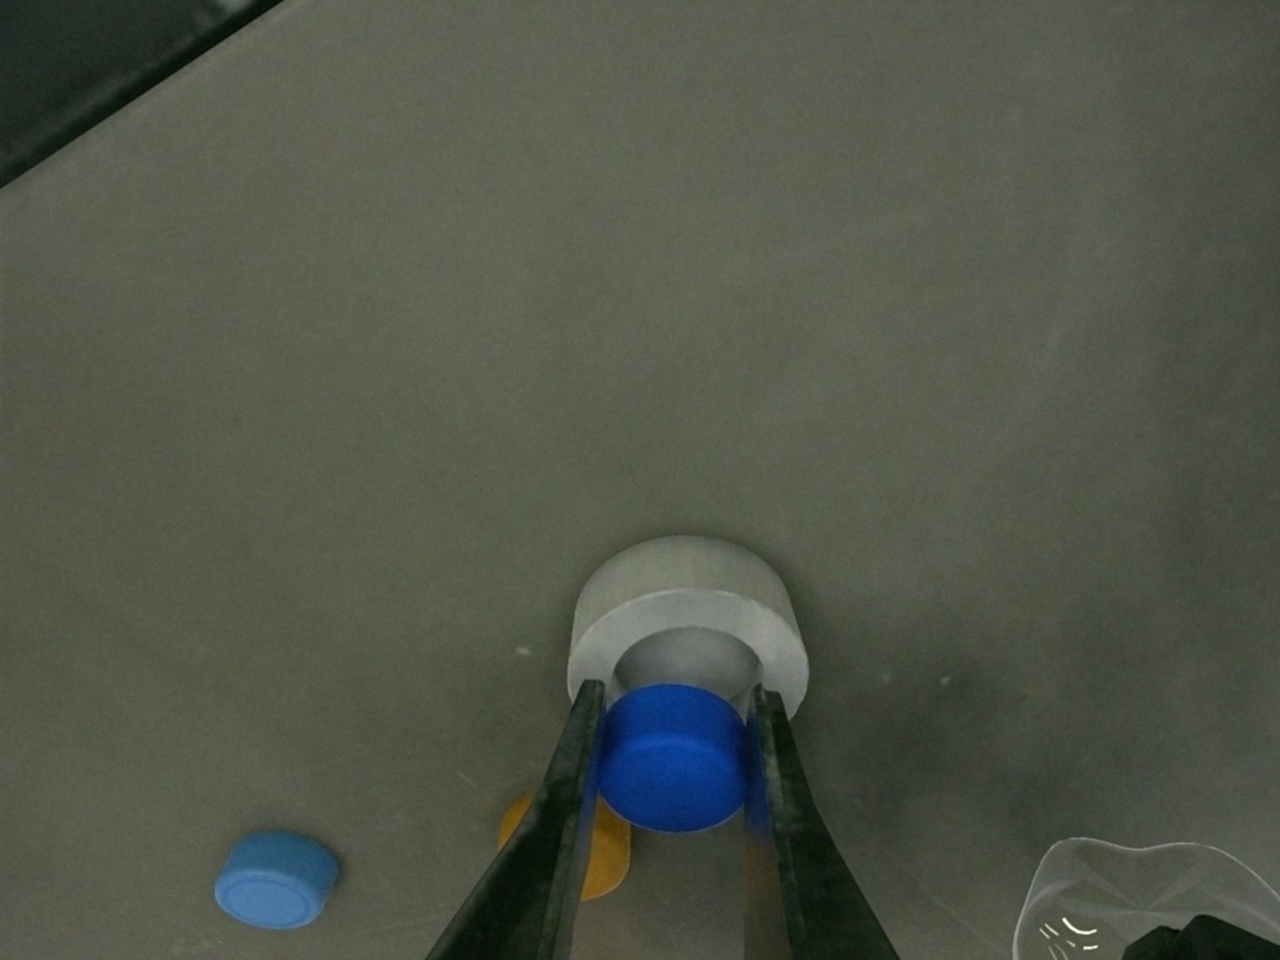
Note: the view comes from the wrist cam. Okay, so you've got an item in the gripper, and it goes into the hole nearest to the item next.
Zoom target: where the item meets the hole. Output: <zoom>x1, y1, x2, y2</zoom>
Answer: <zoom>460, 490, 790, 820</zoom>
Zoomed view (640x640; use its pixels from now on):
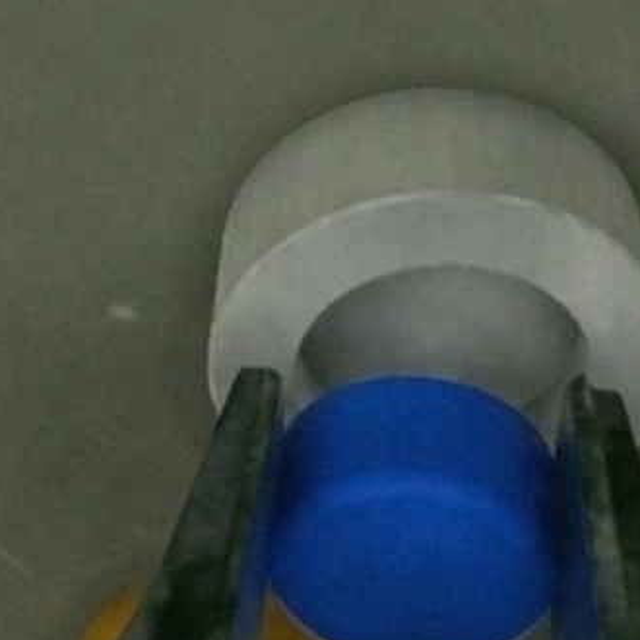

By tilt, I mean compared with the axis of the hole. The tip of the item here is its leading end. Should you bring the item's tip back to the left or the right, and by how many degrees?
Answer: The left, 4°

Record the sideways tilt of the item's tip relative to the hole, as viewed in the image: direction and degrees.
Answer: Right, 4°

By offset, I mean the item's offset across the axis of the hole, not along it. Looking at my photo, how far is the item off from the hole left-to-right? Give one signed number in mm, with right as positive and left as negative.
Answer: -4 mm

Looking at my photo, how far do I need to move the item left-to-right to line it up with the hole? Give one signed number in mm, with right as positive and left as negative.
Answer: +4 mm

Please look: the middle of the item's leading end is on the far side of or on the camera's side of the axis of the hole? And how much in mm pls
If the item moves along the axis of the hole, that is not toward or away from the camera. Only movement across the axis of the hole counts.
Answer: Far side, 4 mm

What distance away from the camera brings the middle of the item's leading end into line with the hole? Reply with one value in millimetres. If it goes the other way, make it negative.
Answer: -4

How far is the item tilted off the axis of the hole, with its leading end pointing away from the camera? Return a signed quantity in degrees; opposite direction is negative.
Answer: -1
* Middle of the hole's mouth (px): (442, 378)
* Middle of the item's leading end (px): (414, 475)
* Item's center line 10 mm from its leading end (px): (411, 555)
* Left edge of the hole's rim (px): (293, 387)
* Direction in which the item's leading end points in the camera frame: [0.07, -0.50, 0.86]
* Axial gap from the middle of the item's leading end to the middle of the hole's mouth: 10 mm
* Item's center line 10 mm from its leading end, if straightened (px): (418, 554)
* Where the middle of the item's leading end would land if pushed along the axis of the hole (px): (410, 402)
